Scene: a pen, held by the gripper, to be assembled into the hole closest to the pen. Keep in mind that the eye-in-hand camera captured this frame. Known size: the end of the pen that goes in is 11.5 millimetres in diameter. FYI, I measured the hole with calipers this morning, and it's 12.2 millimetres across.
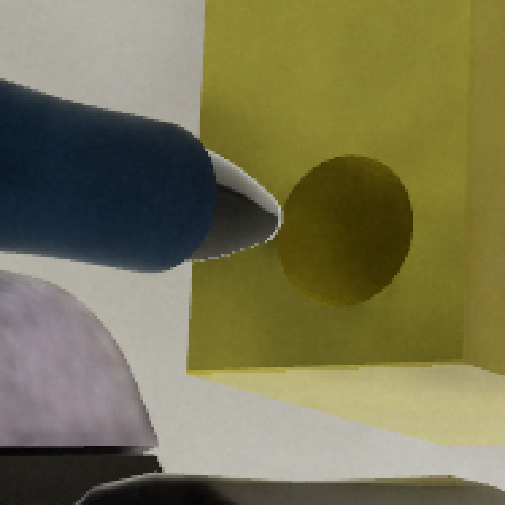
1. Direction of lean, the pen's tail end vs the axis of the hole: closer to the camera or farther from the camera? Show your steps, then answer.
Leading end at (261, 218)
20 mm back along its center line: (120, 190)
If it were straight, that would be at (118, 162)
The difference has a component of 10.7 px closer to the camera
At about 10.8 px/mm, that's 10.7 / 10.8 = 1.0 mm
Its tail end leans asin(1.0 / 20) = 3° that way, so its leading end points farther from the camera
=> Closer
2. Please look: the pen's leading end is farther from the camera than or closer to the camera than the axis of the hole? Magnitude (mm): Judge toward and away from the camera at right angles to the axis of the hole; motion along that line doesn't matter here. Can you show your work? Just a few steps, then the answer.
Leading end at (261, 218), hole at (344, 230)
Gap along the axis ≈ 0.9 mm
Pushed straight in, it lands at (267, 220)
Its miss has a component of 74.6 px farther from the camera
Scale that way ≈ 10.65 px/mm
Offset = 74.6 / 10.65 = 7.0 mm
=> Farther, 7.0 mm
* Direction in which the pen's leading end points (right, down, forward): [0.59, 0.14, 0.79]
